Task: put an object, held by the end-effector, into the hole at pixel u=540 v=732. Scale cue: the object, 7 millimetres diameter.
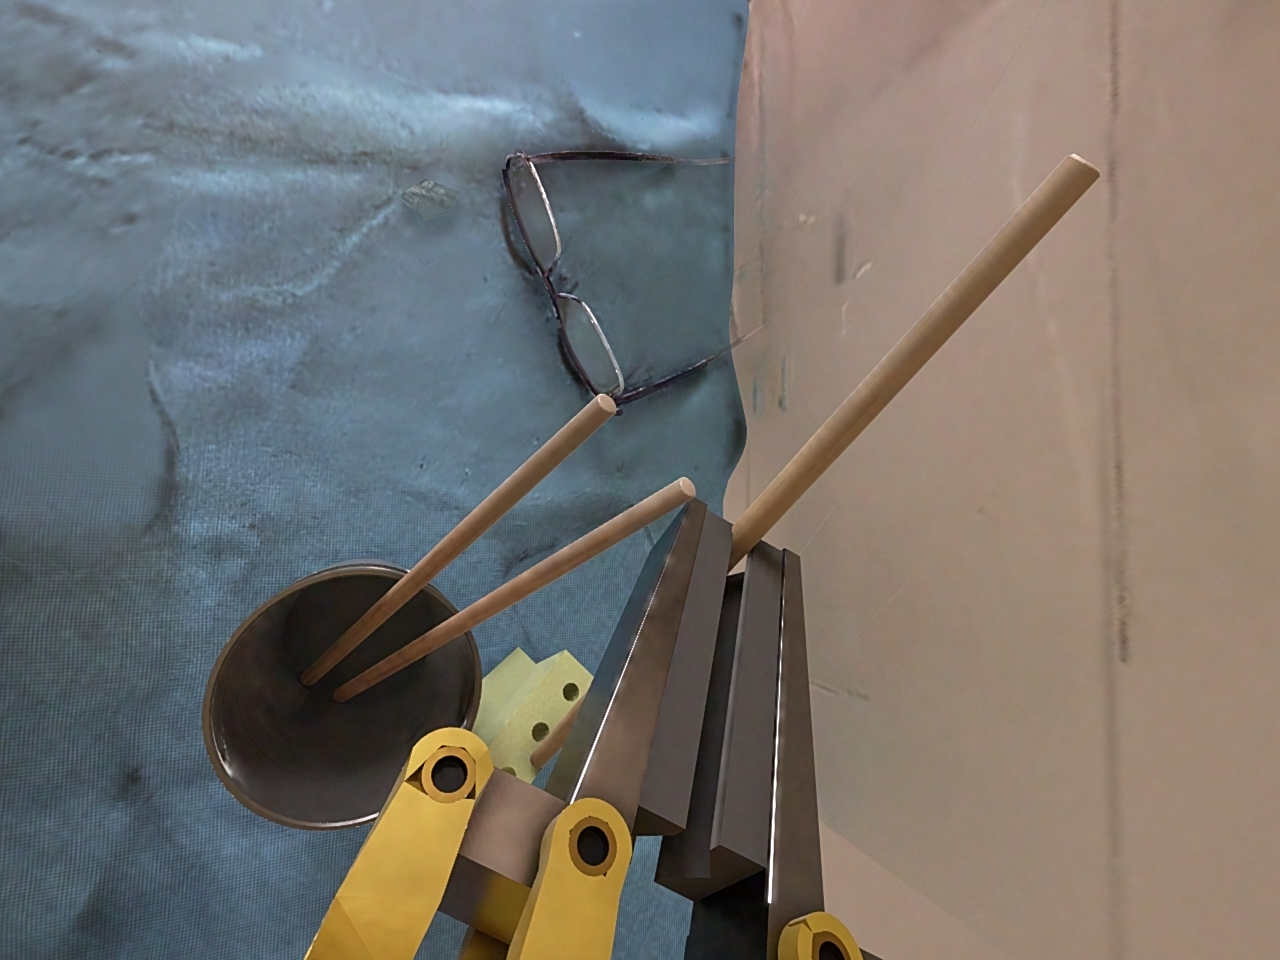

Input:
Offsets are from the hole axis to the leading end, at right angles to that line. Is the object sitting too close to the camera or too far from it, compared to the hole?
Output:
Too close
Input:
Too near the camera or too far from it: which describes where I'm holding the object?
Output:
Too near the camera.
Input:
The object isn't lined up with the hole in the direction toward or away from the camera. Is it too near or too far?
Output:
Too near
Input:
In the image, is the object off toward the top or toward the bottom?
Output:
Bottom
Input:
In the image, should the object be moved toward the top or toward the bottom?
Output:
Top
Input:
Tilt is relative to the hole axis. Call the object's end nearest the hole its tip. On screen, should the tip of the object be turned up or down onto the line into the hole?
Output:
up
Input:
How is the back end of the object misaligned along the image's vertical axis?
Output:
Tilted up
